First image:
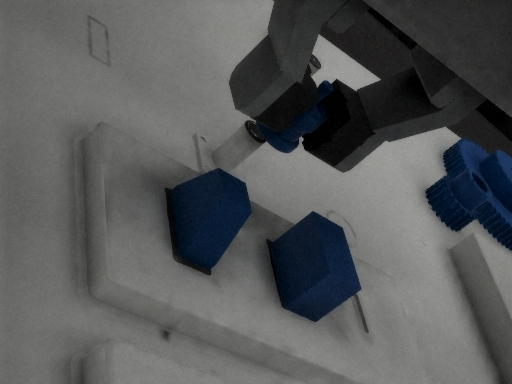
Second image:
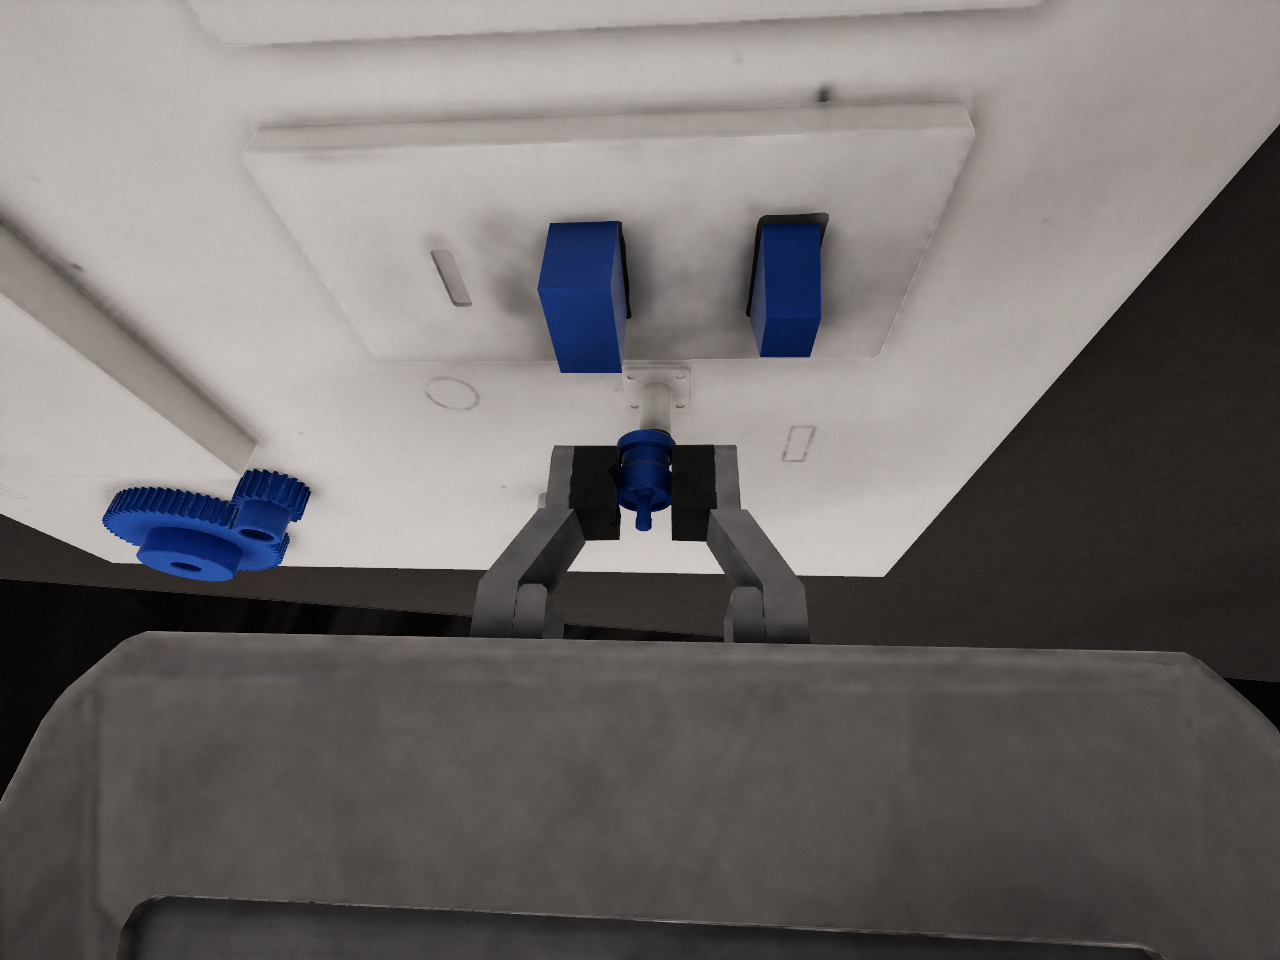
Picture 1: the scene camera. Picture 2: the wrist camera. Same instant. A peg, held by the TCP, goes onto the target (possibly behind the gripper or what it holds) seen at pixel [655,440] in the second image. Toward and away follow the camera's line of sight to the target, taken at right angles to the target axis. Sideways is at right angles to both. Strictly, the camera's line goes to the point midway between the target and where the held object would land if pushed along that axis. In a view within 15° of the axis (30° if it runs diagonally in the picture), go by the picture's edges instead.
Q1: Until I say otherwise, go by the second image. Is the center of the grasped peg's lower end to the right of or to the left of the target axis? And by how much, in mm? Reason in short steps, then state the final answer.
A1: Leading end at (646,445), target at (655,440)
Gap along the axis ≈ 4.2 mm
Pushed straight on, it lands at (647,431)
Its miss has a component of 8.3 px left
Scale that way ≈ 4.0 px/mm
Offset = 8.3 / 4.0 = 2.1 mm
Final answer: 2.1 mm left

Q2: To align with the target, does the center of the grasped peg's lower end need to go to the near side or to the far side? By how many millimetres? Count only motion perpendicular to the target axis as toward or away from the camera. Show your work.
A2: The second image: leading end at (646,445), target at (655,440)
The first image: leading end at (273,134), target at (256,130)
Let g be the gap along the axis, d the offset away from the second image's camera, and s the offset to the right in the second image
s ≈ -2.1 mm
In the second image it looks 1.3 mm out along the axis: 0.83 g + 0.55 d = 1.3
In the first image it looks 3.9 mm across the axis (down is positive): -0.55 d - 0.83 s = 3.9
Solving: g = 4.2 mm, d = -3.9 mm
Final answer: 3.9 mm to the far side

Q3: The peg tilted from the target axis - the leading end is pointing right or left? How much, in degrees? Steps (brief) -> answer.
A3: Leading end at (646,445)
20 mm back along its center line: (644,519)
If it were straight, that would be at (643,519)
The difference has a component of 0.7 px right
At about 4.42 px/mm, that's 0.7 / 4.42 = 0.2 mm
Its back end leans asin(0.2 / 20) = 1° that way, so its leading end points left
Final answer: 1° left
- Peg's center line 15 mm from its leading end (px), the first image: (310,101)
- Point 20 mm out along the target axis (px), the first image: (305,87)
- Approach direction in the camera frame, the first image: [-0.68, 0.58, 0.45]
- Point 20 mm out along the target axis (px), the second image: (652,511)
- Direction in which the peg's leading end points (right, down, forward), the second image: [0.03, -0.87, 0.50]
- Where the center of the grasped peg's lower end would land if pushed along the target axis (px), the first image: (263,142)

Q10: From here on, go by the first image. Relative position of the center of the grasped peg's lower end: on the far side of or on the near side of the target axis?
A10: Near side

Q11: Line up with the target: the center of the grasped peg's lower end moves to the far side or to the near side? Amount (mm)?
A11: 2.1 mm to the far side
